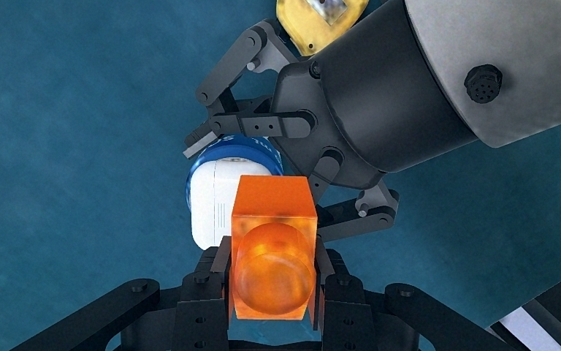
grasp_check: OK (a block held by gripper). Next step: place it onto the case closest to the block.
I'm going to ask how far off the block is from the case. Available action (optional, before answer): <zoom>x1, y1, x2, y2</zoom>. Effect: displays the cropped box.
<zoom>120, 91, 380, 351</zoom>
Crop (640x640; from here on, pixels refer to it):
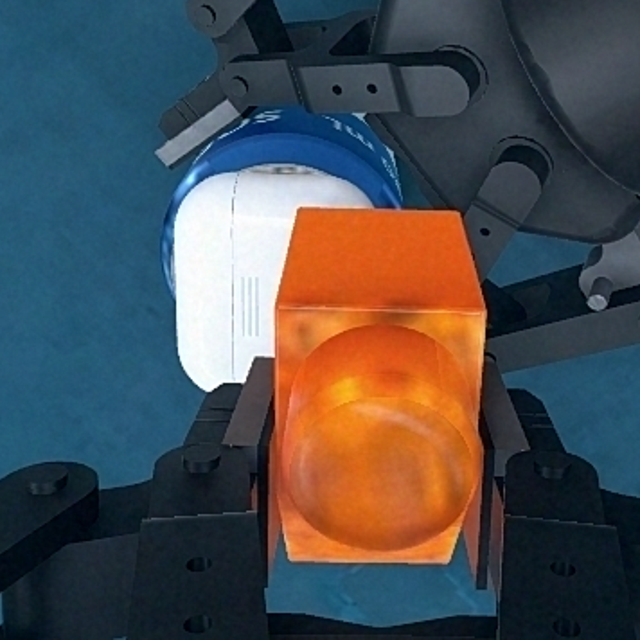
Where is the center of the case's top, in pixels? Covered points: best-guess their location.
[273, 308]
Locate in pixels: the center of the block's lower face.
[374, 359]
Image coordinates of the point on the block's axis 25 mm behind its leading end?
[374, 433]
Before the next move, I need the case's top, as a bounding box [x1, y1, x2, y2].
[191, 214, 354, 395]
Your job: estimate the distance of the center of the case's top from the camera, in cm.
19.9 cm
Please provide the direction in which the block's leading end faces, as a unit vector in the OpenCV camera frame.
[-0.02, -0.33, 0.94]
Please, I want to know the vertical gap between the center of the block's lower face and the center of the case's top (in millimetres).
24.0
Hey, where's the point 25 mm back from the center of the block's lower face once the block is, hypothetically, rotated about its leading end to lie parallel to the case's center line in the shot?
[374, 429]
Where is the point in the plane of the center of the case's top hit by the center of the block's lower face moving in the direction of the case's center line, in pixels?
[374, 308]
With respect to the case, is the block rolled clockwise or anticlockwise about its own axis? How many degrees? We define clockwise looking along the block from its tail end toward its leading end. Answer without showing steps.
0°
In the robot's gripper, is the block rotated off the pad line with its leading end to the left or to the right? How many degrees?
0°
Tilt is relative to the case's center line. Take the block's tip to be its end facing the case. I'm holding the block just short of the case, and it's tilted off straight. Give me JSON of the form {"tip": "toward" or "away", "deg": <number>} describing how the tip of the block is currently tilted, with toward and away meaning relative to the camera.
{"tip": "toward", "deg": 2}
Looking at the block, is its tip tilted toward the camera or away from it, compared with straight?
toward
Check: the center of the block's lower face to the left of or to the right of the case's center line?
Right
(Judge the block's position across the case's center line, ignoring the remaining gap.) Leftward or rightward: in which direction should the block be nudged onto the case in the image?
Leftward
